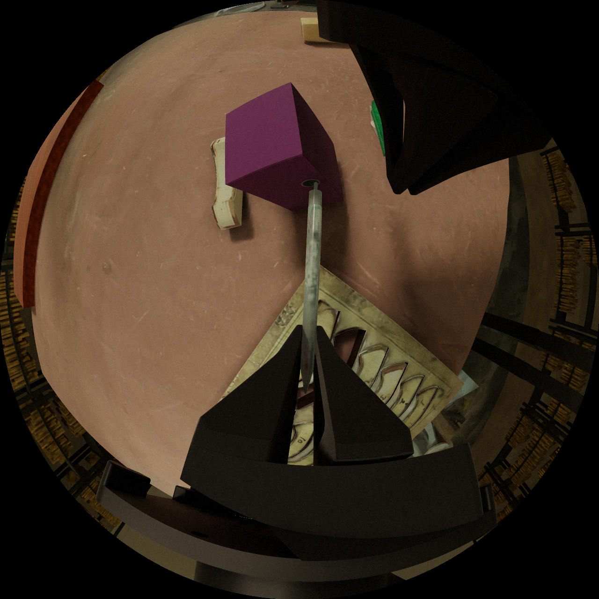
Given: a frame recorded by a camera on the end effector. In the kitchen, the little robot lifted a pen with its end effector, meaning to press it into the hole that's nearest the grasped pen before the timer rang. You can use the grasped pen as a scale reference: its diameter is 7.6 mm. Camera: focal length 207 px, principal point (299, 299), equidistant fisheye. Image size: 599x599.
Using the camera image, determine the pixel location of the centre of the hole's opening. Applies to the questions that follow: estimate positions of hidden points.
(310, 183)
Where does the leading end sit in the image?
(315, 182)
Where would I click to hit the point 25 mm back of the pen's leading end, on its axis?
(314, 221)
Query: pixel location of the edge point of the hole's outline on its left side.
(302, 184)
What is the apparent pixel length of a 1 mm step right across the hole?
1.6
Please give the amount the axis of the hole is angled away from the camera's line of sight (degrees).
66
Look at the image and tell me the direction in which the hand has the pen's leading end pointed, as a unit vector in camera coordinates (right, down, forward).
[0.05, -1.00, -0.01]
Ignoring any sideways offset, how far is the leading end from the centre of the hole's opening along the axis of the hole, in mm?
3 mm
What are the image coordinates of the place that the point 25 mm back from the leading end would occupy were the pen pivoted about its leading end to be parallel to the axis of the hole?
(321, 222)
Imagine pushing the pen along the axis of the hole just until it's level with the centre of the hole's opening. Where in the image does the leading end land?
(315, 177)
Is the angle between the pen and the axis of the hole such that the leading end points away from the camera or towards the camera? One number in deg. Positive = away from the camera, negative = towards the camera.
8
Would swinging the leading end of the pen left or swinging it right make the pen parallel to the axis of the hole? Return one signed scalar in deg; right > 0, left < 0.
-8
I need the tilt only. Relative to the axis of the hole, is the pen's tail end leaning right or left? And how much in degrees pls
8° left
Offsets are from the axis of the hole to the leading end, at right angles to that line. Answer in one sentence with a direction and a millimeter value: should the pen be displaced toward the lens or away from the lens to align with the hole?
It should be displaced 8 mm away from the lens.
